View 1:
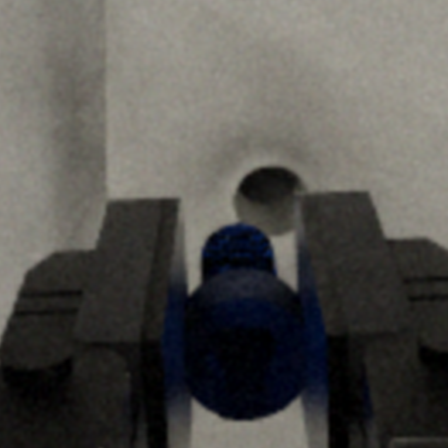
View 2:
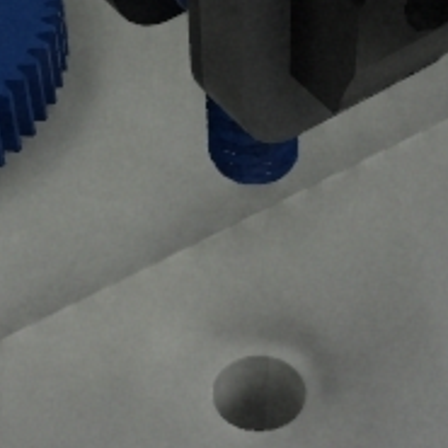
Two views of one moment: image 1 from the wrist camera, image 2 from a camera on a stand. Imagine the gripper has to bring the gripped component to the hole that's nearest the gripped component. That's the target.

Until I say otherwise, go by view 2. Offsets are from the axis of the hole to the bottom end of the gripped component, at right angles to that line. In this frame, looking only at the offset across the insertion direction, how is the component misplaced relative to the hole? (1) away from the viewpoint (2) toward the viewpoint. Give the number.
1

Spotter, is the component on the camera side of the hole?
No

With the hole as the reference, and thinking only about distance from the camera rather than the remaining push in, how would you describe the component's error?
Further from the camera than the target
